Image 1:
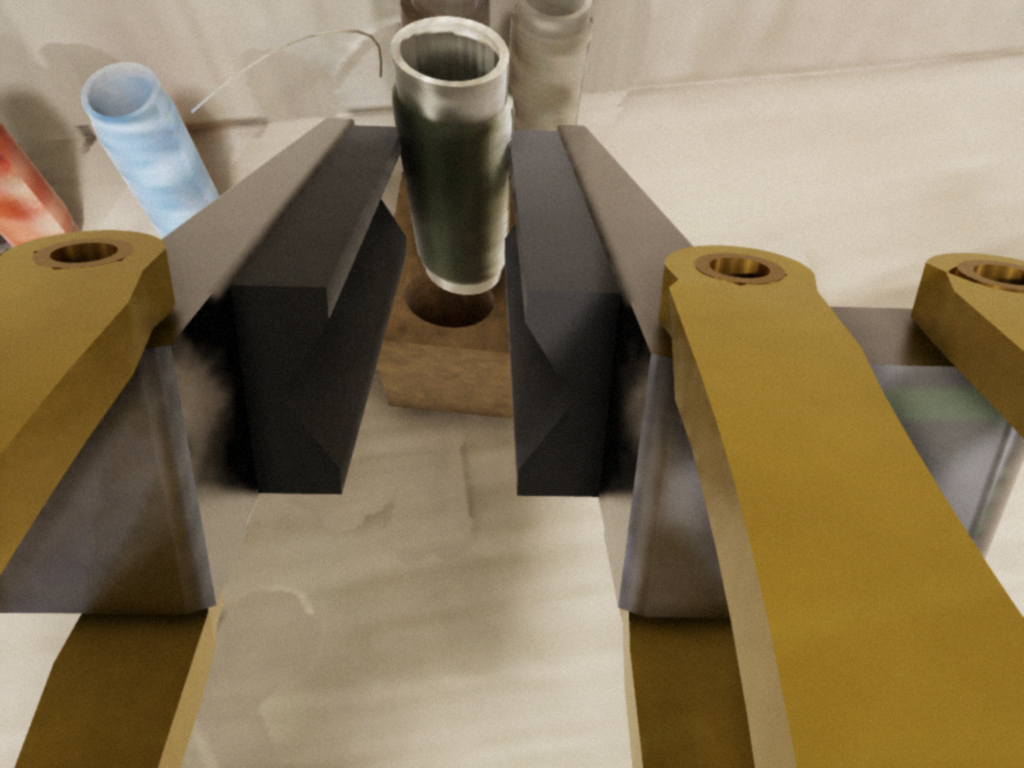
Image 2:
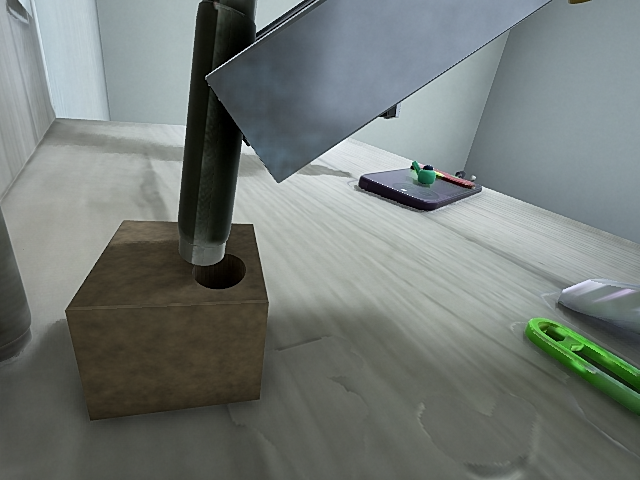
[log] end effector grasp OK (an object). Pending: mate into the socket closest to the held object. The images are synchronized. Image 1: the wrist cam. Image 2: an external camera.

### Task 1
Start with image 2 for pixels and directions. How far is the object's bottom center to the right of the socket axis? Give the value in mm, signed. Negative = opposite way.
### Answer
-5
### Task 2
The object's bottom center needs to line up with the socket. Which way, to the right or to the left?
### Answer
Right
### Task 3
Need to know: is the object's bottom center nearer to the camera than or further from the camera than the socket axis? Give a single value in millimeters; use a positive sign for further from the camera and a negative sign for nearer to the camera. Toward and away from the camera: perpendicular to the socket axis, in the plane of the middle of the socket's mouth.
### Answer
3
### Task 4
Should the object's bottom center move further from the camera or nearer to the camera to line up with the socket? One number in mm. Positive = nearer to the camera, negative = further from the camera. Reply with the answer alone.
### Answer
3
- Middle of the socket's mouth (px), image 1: (449, 297)
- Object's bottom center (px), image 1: (463, 268)
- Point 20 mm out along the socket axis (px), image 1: (445, 242)
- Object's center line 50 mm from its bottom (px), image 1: (453, 113)
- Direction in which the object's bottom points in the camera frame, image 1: [-0.03, 0.30, 0.95]
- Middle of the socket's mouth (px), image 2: (219, 269)
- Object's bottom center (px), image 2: (202, 251)
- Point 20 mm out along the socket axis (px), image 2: (221, 198)
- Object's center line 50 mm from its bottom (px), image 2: (227, 38)
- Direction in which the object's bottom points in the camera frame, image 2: [-0.24, 0.89, 0.39]
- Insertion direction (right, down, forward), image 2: [-0.14, 0.89, 0.42]
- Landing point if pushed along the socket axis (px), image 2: (202, 265)
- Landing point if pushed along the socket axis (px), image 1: (463, 279)
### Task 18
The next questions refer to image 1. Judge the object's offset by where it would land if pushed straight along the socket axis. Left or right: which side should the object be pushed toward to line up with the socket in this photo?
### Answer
left
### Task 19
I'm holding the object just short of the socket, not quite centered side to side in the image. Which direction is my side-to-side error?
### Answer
Rightward.
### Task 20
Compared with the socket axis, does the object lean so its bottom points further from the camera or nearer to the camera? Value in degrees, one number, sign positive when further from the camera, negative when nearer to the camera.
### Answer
6
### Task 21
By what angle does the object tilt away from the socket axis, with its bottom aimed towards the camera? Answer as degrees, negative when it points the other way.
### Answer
-6
